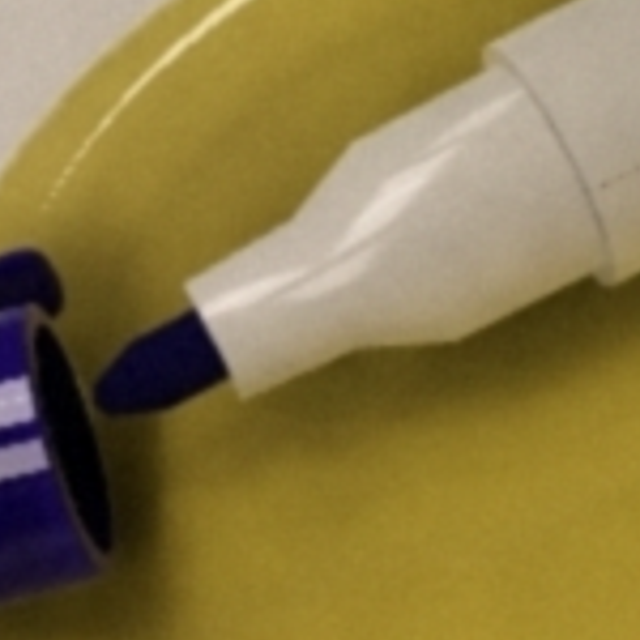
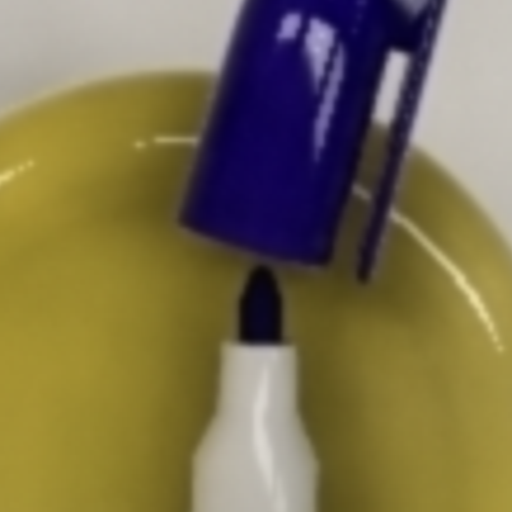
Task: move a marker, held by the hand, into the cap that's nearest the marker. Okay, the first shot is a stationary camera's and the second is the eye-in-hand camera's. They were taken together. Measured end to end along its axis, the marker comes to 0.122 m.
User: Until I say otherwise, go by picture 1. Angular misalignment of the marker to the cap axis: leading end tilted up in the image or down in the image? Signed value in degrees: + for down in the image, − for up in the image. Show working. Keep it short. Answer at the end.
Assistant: Leading end at x=92, y=405
30 mm back along its center line: x=571, y=153
If it were straight, that would be at x=622, y=254
The difference has a component of 112.6 px up in the image
At about 18.32 px/mm, that's 112.6 / 18.32 = 6.1 mm
Its tail end leans asin(6.1 / 30) = 12° that way, so its leading end points down in the image
So: 12

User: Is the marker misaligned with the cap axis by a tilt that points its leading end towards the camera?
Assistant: Yes

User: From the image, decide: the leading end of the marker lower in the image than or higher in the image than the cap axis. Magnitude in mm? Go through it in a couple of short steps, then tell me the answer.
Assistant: Leading end at x=92, y=405, cap at x=73, y=438
Gap along the axis ≈ 1.4 mm
Pushed straight in, it lands at x=68, y=412
Its miss has a component of 26.6 px up in the image
Scale that way ≈ 18.08 px/mm
Offset = 26.6 / 18.08 = 1.5 mm
So: 1.5 mm higher
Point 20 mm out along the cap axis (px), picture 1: x=424, y=339
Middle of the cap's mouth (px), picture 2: x=250, y=246
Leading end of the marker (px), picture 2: x=262, y=264
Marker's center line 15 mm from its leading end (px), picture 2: x=257, y=416
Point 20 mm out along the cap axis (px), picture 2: x=194, y=439
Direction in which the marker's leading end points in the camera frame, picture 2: [0.03, -0.98, -0.21]
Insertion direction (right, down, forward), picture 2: [0.28, -0.94, -0.20]
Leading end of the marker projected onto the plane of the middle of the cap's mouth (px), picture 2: x=266, y=250

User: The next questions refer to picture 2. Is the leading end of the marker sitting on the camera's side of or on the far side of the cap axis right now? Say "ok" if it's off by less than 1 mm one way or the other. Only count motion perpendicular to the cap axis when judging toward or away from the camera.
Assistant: ok
